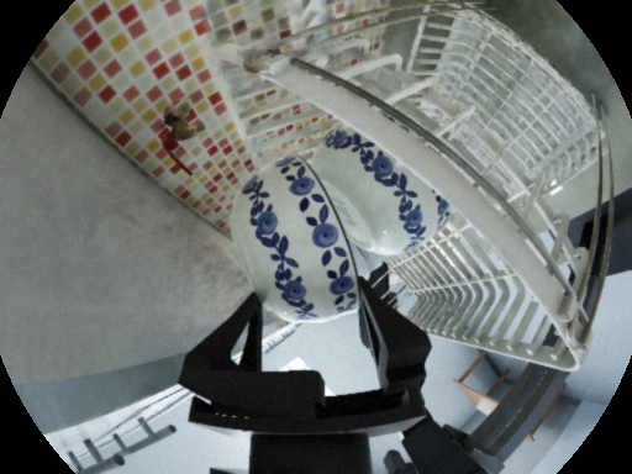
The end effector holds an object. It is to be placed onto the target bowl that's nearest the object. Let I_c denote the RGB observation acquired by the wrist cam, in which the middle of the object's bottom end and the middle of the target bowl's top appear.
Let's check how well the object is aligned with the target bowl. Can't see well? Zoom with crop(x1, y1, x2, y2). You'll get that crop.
crop(190, 100, 450, 360)
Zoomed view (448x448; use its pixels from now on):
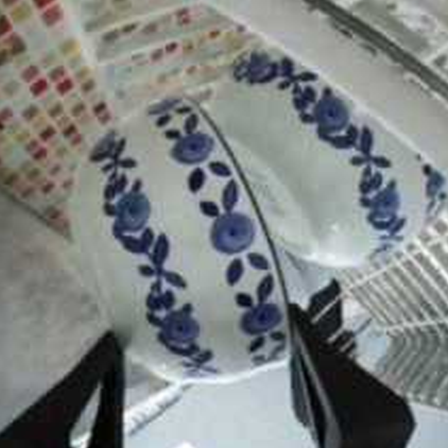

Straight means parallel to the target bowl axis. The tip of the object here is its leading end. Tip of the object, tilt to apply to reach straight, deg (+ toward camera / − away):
3°

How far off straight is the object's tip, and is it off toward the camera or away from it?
3°, away from the camera

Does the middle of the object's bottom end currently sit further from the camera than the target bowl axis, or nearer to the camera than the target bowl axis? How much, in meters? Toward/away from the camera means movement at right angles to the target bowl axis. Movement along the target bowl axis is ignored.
Can't tell exactly from this view: probably between 0.0140 m nearer and 0.0040 m further. A closer look or another angle would help.

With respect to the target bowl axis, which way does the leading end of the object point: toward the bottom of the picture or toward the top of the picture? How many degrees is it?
17° down

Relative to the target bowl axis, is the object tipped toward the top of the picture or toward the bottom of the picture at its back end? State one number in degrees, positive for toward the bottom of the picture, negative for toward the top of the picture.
-17

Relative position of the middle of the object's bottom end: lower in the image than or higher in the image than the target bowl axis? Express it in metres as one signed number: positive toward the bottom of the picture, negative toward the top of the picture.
0.0006

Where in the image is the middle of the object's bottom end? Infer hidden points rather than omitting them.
(222, 231)

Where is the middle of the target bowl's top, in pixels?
(260, 198)

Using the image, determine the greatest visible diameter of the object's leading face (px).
295

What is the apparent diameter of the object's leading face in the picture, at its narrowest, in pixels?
65

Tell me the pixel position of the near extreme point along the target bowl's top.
(282, 180)

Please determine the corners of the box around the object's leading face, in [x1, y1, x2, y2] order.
[169, 90, 295, 363]

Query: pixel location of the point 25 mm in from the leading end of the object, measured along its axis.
(178, 249)

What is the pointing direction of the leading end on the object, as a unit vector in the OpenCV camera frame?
[0.91, -0.37, 0.18]

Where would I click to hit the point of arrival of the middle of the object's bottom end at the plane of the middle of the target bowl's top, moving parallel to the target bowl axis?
(261, 199)
